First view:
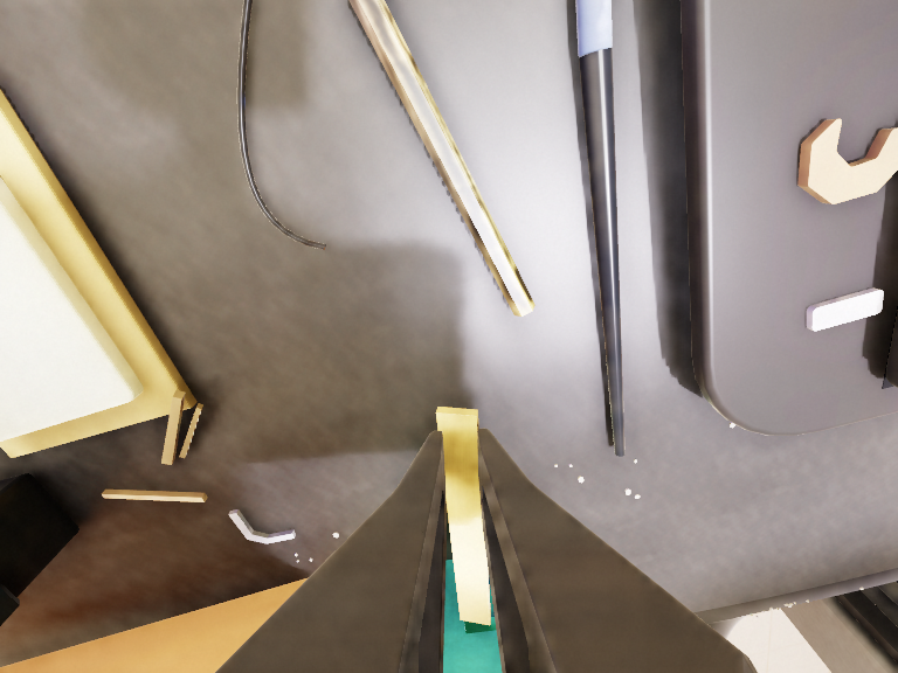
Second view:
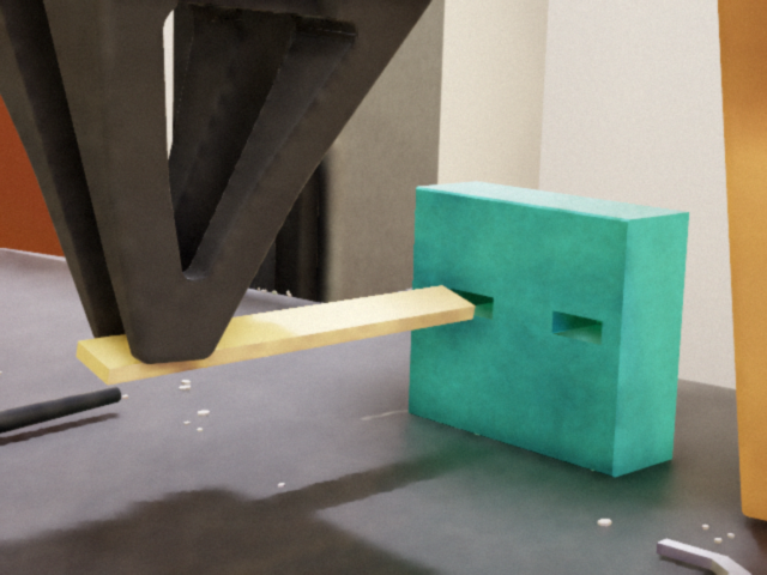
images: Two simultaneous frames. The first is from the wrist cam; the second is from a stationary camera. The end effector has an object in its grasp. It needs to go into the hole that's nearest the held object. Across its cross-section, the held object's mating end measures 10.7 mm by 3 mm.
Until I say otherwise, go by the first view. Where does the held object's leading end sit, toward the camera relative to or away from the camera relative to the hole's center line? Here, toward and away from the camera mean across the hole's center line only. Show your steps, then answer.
The first view: leading end at [475, 619], hole at [481, 624]
The second view: leading end at [458, 301], hole at [471, 303]
Let g be the gap along the axis, d the offset away from the first view's camera, and s the offset to the right in the first view
s ≈ -2.0 mm
In the first view it looks 1.8 mm out along the axis: 0.52 g + 0.86 d + 0.01 s = 1.8
In the second view it looks -0.8 mm across the axis (down is positive): 0.95 d - 0.31 s = -0.8
Solving: g = 6.0 mm, d = -1.5 mm
Final answer: Toward

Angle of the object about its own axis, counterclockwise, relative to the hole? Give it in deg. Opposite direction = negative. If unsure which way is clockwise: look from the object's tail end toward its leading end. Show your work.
Across its leading end, its midline runs from [460, 617] to [490, 621]
Matched to the hole, that would run from [460, 620] to [490, 617]
So it's rolled about 14° clockwise
Final answer: -14

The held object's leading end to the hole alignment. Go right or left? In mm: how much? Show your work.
Leading end at [475, 619], hole at [481, 624]
Gap along the axis ≈ 6.1 mm
Pushed straight in, it lands at [476, 629]
Its miss has a component of 5.6 px left
Scale that way ≈ 2.78 px/mm
Offset = 5.6 / 2.78 = 2.0 mm
Final answer: Right, 2.0 mm

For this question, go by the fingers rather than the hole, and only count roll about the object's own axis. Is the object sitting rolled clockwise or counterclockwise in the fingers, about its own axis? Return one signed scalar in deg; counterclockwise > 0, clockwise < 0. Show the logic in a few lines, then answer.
Across its leading end, its midline runs from [460, 617] to [490, 621]
Square in the fingers, that would run from [460, 620] to [490, 618]
So it's rolled about 11° clockwise
Final answer: -11

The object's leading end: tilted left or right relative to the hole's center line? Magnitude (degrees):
Left, 1 degree

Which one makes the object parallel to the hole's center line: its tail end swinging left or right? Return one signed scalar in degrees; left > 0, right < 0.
+1

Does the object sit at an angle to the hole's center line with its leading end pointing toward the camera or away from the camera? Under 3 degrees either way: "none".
none
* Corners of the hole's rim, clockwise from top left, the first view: [464, 620], [497, 616], [500, 629], [465, 633]
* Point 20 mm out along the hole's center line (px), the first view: [478, 588]
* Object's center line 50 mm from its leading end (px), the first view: [467, 514]
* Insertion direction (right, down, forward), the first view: [0.09, 0.91, 0.40]
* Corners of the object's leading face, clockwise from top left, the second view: [442, 285], [477, 305], [474, 318], [439, 298]
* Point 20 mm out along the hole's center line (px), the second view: [403, 315]
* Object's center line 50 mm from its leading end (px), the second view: [267, 332]
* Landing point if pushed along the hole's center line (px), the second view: [478, 298]

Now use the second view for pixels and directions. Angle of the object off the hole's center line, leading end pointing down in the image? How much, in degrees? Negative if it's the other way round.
0

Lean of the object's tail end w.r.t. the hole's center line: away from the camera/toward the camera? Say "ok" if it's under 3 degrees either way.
ok

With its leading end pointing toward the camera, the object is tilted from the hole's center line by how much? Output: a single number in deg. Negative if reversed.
+1
